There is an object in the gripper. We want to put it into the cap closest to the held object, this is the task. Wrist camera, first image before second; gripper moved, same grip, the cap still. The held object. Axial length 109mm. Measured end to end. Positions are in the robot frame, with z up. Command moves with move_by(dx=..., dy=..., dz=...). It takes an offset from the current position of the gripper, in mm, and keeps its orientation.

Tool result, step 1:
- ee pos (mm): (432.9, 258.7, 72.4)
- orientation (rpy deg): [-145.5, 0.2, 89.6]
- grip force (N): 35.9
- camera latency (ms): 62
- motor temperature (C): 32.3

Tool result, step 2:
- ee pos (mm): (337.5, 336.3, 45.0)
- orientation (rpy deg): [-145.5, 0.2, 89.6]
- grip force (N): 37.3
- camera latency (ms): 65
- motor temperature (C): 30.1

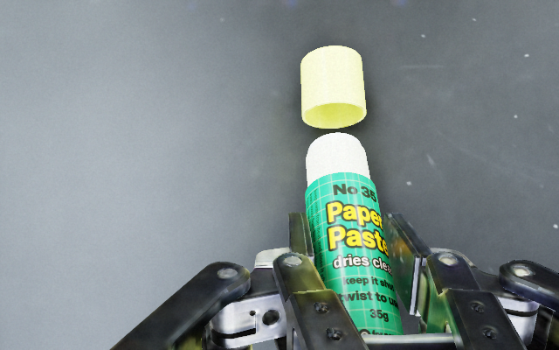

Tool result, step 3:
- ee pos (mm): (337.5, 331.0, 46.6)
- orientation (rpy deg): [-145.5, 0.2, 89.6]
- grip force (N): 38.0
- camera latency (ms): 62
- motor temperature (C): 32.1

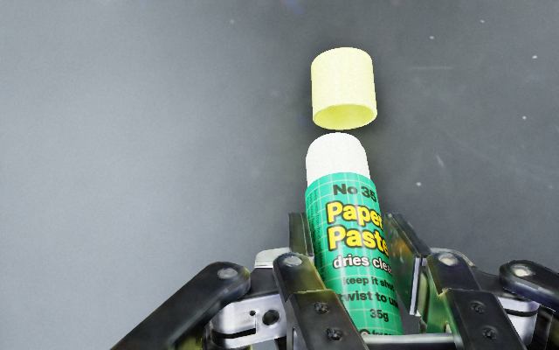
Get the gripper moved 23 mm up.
move_by(dx=0.0, dy=0.0, dz=23.0)
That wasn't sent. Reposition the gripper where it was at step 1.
move_by(dx=95.4, dy=-72.3, dz=25.8)
